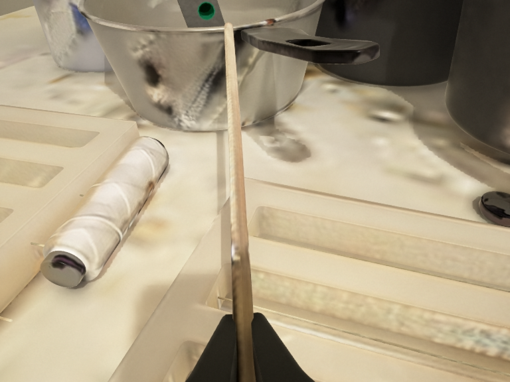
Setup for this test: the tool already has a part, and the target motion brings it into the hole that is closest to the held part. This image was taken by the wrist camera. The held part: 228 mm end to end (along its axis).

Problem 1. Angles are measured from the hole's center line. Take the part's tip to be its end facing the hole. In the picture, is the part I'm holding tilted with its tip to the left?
No

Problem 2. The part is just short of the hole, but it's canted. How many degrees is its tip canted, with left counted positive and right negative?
-8°

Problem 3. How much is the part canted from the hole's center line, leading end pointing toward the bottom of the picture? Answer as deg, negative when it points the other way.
-4

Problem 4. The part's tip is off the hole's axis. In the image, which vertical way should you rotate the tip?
Down

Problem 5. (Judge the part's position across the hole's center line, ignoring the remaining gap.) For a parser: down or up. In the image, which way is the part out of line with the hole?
up

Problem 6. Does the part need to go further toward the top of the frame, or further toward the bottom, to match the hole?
Further toward the bottom
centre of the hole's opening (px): (206, 10)
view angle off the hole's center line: 15 deg
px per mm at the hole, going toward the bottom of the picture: 1.5
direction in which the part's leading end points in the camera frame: [-0.06, -0.65, 0.75]
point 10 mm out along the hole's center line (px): (208, 14)

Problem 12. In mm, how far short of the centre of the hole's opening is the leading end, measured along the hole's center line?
Can't tell exactly when looking along the axis: probably 32 to 66 mm. A look from the side would settle it.
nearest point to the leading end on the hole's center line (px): (216, 35)
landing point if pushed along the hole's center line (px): (216, 3)
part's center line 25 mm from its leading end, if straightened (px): (235, 39)
